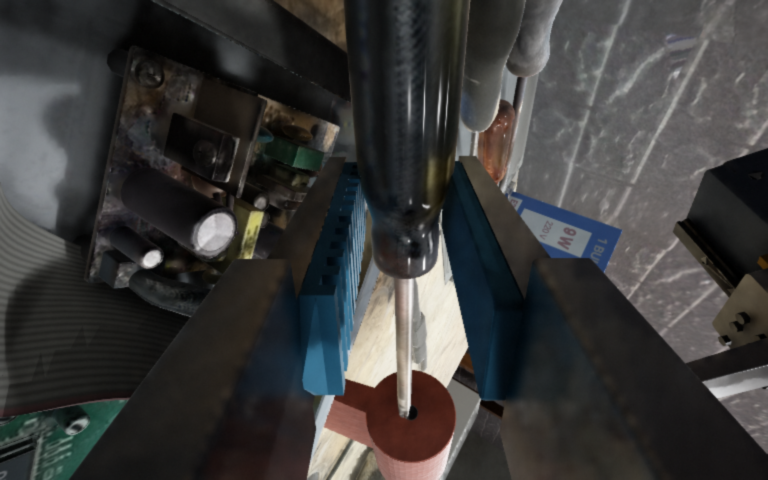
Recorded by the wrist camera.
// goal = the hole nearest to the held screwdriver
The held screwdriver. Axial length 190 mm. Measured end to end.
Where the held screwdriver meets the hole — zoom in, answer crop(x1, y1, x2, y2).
crop(360, 360, 460, 460)
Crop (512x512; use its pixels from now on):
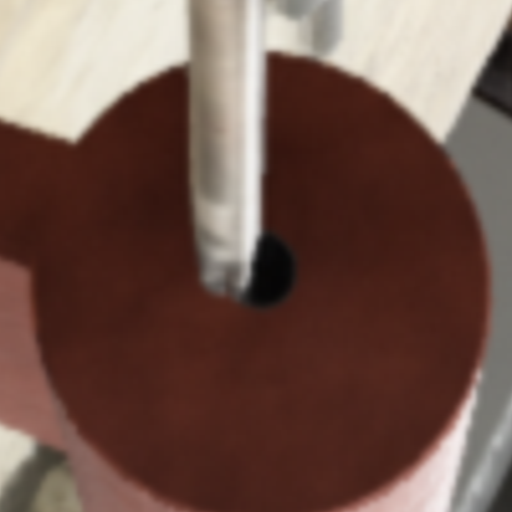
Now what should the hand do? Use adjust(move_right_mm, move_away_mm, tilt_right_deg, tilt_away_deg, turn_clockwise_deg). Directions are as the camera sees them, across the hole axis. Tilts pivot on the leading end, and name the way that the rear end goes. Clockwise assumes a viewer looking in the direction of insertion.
adjust(2.8, 4.9, -1, -3, 0)
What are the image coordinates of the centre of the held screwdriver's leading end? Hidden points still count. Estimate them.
[227, 287]
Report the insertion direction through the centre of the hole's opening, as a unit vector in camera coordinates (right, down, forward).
[0.06, 0.67, 0.74]
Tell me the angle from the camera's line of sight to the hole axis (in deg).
18.7°
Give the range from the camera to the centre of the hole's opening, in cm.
19.6 cm
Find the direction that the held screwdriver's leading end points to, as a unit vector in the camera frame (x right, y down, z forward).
[0.03, 0.71, 0.71]
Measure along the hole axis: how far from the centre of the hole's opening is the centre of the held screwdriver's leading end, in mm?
10.1 mm
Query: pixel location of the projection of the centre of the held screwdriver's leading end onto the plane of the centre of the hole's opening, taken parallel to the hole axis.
[229, 328]
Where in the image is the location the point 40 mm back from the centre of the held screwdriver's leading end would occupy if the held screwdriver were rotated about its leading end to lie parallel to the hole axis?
[216, 86]
